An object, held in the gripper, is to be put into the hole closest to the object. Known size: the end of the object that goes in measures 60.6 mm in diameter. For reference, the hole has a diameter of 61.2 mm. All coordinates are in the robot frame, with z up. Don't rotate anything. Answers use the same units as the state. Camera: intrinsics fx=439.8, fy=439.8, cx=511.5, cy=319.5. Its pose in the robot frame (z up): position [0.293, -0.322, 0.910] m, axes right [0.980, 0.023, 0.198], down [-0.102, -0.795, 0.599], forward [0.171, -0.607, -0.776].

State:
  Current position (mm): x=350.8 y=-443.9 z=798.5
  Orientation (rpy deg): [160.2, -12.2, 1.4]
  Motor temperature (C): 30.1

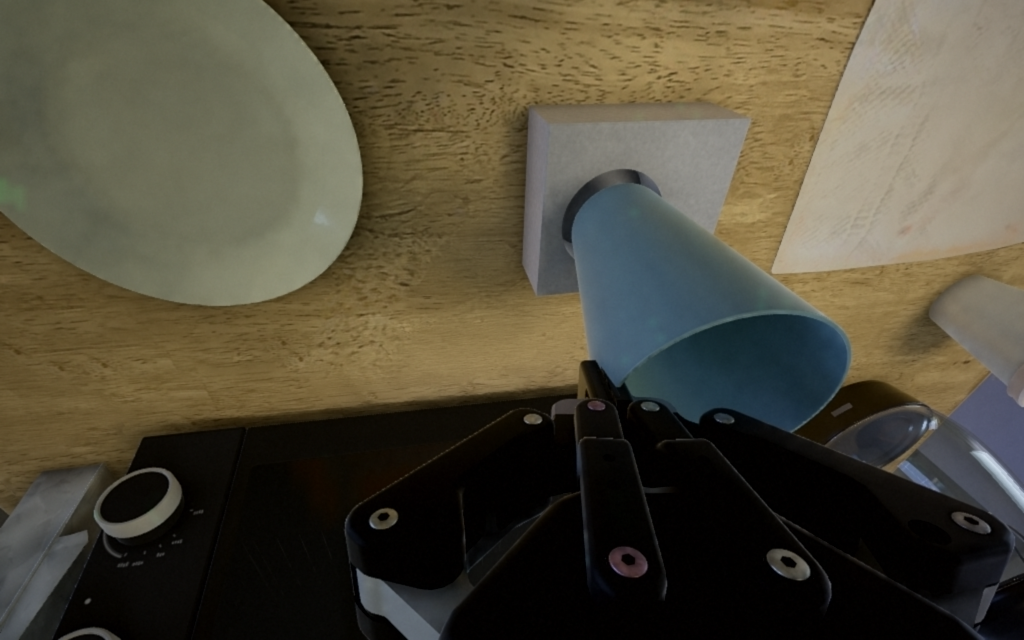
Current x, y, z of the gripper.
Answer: x=350.8 y=-443.9 z=798.5
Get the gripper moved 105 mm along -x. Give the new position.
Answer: x=245.8 y=-443.9 z=798.5
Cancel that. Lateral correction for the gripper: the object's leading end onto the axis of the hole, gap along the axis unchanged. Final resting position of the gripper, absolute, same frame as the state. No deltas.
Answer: x=350.8 y=-444.1 z=798.5
